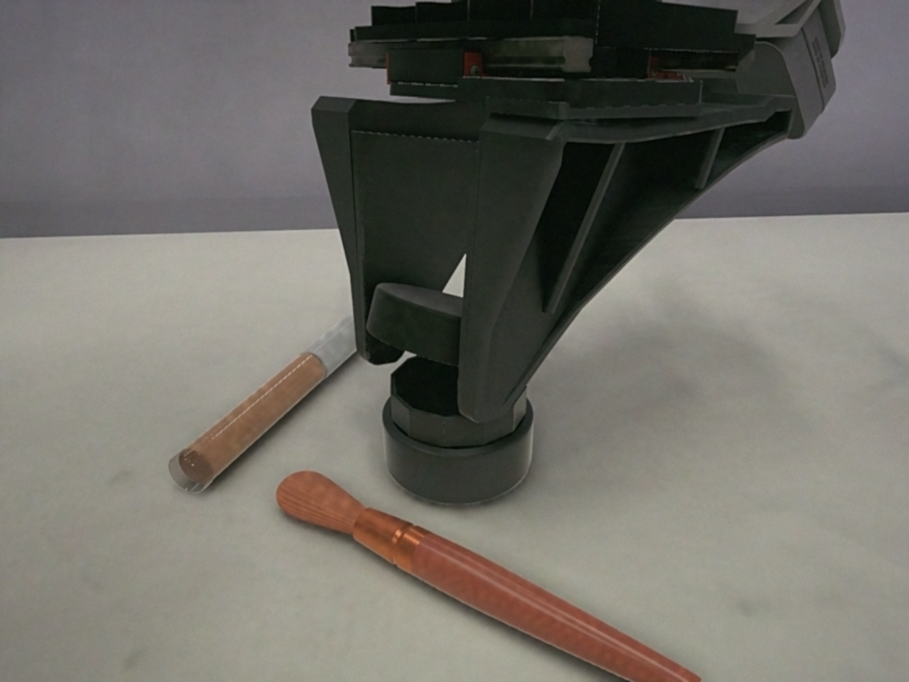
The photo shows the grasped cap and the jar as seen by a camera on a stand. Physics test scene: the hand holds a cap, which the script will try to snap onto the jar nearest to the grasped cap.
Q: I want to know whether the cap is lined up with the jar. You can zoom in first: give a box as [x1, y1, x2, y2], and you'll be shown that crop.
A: [270, 170, 590, 490]
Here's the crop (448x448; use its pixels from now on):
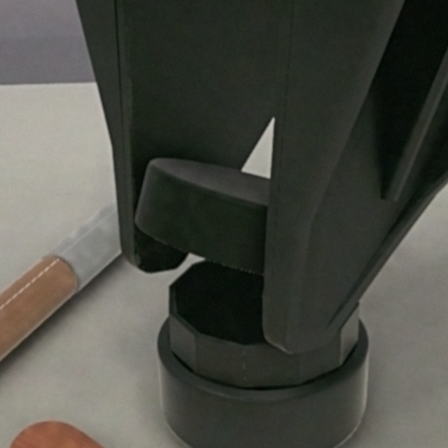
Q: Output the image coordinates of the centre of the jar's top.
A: [262, 294]
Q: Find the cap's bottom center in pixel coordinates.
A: [245, 248]
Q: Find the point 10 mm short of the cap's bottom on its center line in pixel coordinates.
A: [257, 202]
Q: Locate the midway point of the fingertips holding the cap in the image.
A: [253, 287]
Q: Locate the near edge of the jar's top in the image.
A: [263, 350]
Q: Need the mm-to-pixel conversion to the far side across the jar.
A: 2.5
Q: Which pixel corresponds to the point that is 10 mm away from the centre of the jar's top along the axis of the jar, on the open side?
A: [262, 254]
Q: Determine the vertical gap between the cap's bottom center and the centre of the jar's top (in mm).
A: 11.1 mm
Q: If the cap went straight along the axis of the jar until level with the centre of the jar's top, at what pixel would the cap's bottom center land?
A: [246, 293]
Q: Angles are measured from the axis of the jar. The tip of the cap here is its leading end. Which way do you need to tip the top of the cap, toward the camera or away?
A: toward
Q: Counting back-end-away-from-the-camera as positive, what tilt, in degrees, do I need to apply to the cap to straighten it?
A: -18 degrees
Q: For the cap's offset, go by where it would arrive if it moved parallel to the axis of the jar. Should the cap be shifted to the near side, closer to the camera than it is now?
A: Yes
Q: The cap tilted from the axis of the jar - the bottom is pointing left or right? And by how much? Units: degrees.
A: left, 15°
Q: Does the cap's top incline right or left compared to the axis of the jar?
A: right
